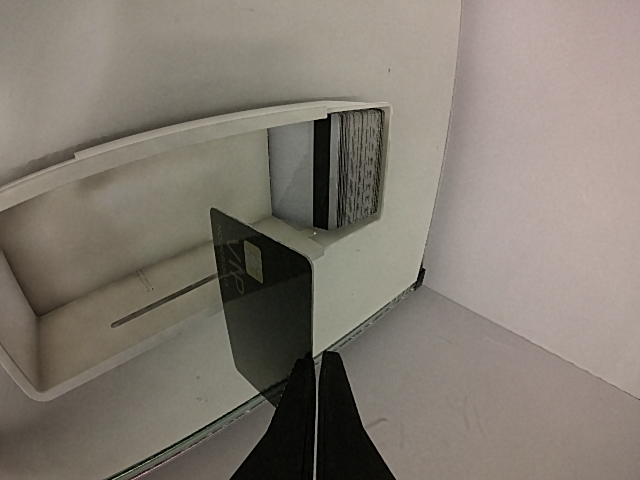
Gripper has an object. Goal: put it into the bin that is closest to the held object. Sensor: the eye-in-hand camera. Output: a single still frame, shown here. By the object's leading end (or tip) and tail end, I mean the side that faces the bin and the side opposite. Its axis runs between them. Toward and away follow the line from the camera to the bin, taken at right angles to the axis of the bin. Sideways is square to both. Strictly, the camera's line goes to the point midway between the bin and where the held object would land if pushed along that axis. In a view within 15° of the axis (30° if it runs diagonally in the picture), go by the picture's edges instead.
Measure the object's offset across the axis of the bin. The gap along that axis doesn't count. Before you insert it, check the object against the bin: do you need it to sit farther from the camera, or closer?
Farther
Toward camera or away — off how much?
5 mm toward the camera.
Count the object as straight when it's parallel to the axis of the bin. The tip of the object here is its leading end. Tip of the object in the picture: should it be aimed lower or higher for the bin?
higher
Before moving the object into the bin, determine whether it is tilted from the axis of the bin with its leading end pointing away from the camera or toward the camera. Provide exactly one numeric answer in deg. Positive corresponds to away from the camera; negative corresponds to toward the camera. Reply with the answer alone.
2
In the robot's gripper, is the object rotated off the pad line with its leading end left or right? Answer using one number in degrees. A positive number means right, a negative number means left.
-44
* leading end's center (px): (223, 301)
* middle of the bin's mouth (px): (237, 219)
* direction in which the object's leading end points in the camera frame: [-0.71, -0.32, 0.63]
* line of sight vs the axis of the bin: 38°
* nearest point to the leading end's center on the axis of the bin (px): (276, 243)
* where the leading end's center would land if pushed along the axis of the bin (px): (190, 267)
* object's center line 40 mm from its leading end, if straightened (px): (283, 357)
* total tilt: 3°
